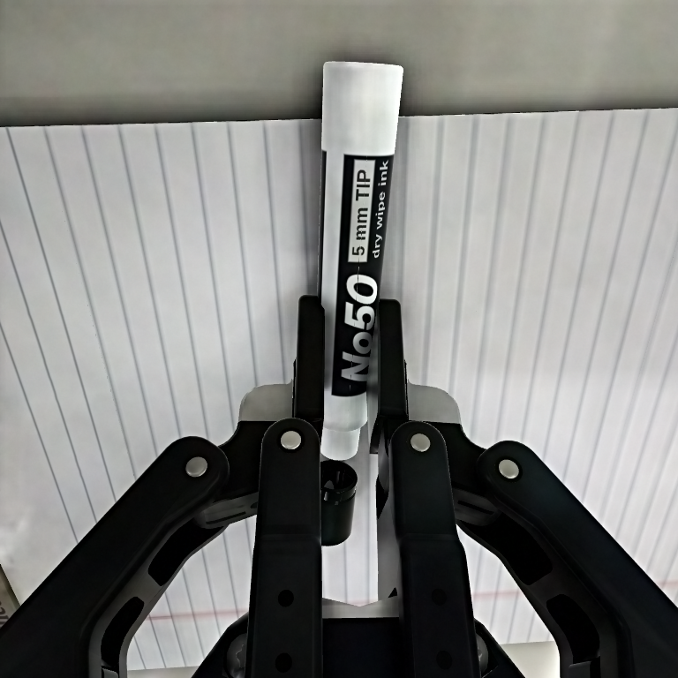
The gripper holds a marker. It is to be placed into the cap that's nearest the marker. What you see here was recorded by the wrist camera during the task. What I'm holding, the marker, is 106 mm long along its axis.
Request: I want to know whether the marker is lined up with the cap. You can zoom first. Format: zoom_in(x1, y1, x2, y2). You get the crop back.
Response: zoom_in(220, 310, 470, 560)
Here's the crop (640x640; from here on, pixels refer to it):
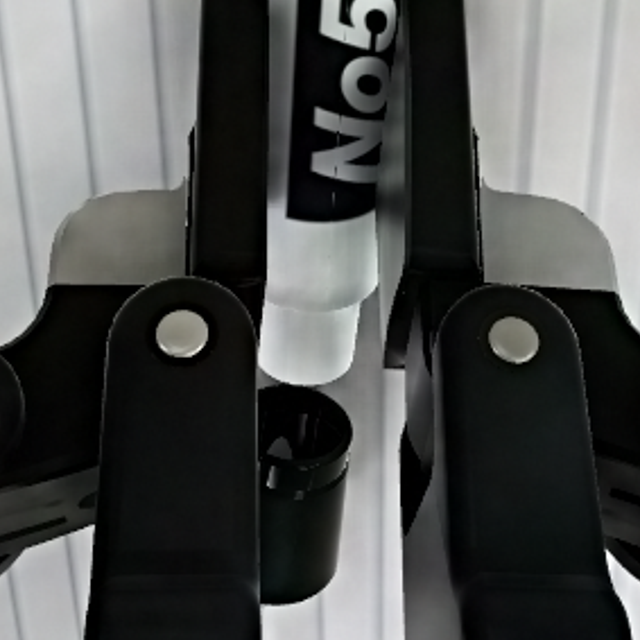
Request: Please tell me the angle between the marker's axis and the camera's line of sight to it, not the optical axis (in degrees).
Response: 51
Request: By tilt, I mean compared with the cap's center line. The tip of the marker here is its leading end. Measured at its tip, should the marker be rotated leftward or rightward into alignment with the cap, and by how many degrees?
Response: Leftward, 4°
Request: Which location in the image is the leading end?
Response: [303, 353]
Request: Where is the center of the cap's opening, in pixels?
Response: [292, 423]
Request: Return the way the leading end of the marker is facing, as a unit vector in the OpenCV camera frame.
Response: [-0.05, 0.89, 0.45]
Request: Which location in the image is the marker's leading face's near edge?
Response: [298, 385]
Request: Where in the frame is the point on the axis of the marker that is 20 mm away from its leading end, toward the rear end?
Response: [312, 215]
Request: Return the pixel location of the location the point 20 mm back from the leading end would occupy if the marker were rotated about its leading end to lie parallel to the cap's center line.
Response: [326, 216]
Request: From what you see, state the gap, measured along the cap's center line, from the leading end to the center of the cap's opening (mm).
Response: 11
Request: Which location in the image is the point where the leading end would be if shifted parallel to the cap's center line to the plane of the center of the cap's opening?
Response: [292, 421]
